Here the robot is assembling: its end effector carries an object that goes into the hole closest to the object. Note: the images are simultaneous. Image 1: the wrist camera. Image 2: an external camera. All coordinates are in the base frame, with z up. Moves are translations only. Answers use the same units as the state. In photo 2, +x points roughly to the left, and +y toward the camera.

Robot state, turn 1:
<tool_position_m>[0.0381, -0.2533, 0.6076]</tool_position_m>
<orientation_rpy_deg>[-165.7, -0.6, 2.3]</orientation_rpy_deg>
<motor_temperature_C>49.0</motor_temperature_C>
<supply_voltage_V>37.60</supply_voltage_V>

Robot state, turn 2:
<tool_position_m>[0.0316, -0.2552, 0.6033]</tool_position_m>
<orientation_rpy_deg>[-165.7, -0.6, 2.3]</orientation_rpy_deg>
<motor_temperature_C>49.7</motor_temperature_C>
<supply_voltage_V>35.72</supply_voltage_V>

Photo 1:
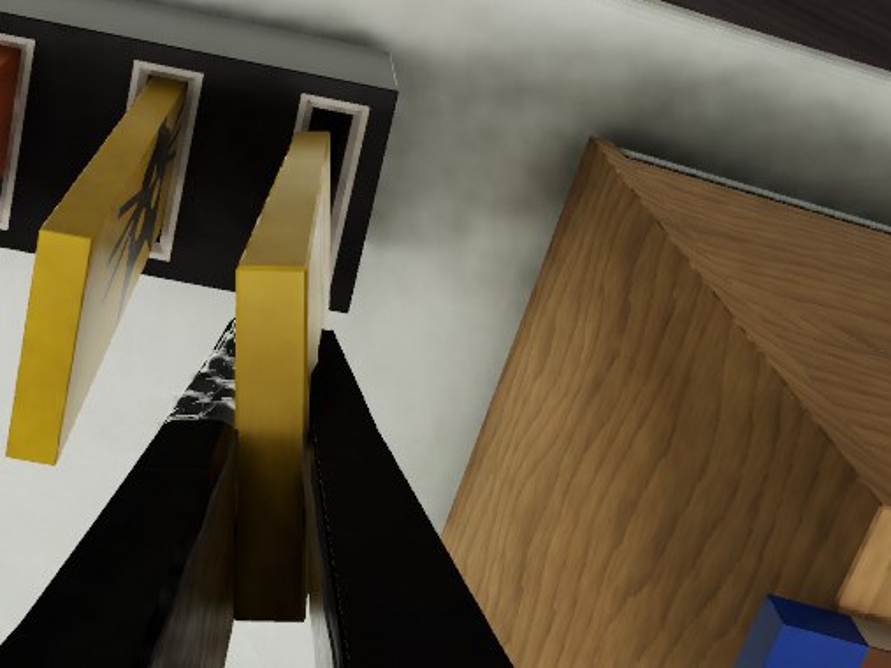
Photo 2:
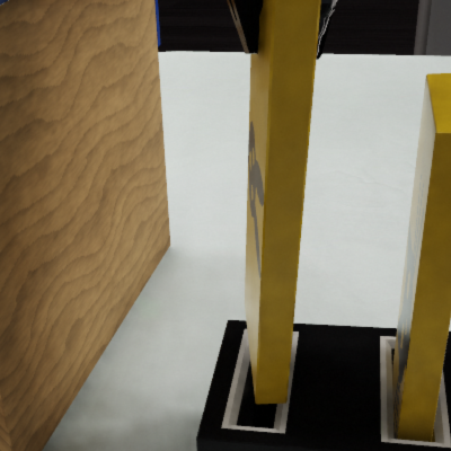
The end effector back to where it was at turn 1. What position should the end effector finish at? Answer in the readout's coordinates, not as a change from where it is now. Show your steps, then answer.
Now at [0.0316, -0.2552, 0.6033]
Move by [0.0065, 0.0019, 0.0043]
x: 0.0316 + 0.0065 = 0.0381
y: -0.2552 + 0.0019 = -0.2533
z: 0.6033 + 0.0043 = 0.6076
Answer: [0.0381, -0.2533, 0.6076]
